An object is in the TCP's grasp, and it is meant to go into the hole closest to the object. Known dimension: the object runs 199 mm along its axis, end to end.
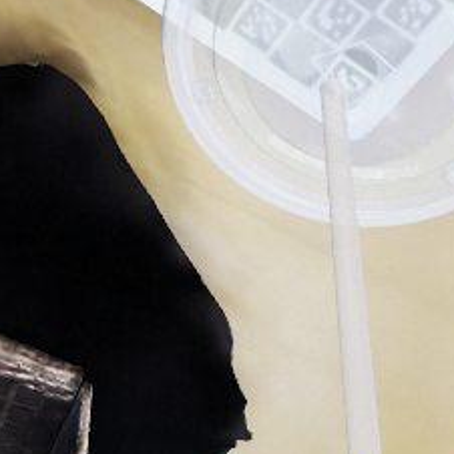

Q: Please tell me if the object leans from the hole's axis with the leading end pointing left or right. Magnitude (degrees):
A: Left, 11.3°
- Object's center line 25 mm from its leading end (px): (337, 149)
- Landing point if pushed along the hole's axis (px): (335, 74)
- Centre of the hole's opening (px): (349, 73)
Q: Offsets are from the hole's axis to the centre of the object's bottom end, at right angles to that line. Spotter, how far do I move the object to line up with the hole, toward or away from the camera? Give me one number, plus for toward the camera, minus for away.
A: +1.1 mm
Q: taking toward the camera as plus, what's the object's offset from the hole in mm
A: -1.1 mm
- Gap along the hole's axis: 6.4 mm
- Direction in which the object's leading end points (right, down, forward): [0.04, -0.75, 0.66]
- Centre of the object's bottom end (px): (331, 88)
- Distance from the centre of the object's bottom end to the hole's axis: 3.5 mm
